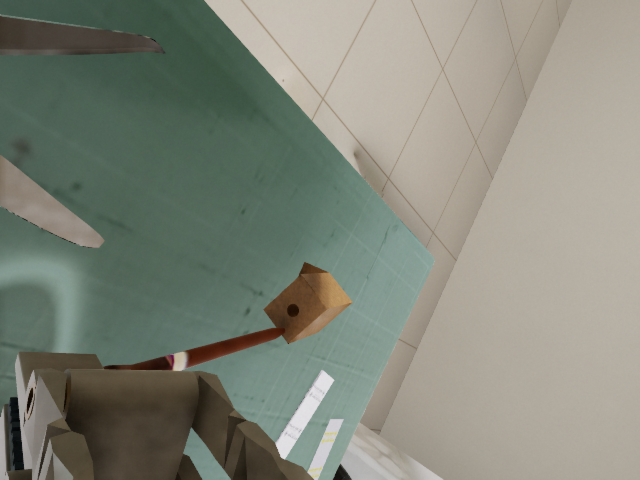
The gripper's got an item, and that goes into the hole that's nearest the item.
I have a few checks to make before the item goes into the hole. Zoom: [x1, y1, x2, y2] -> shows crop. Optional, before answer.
[220, 290, 320, 390]
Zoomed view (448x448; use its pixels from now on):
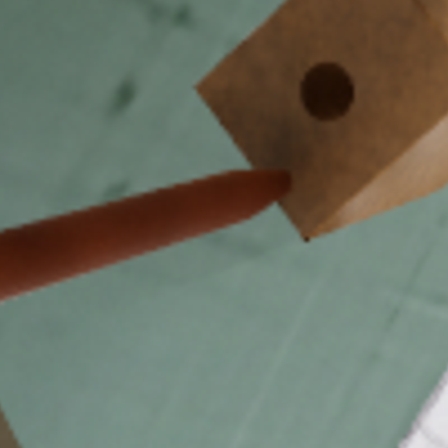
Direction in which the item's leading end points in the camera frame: [0.36, 0.05, 0.93]
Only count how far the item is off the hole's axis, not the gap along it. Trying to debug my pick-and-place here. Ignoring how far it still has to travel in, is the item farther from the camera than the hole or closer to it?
Farther
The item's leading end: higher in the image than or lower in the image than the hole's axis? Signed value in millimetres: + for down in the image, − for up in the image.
9.7
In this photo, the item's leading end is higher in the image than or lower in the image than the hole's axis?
Lower
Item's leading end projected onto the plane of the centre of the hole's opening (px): (285,181)
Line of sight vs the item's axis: 27 deg
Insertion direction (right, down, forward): [0.37, 0.05, 0.93]
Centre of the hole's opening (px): (327,91)
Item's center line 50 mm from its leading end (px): (75,247)
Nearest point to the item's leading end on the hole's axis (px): (323,92)
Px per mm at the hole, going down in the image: 7.7
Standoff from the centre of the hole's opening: 1.2 mm
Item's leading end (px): (281,182)
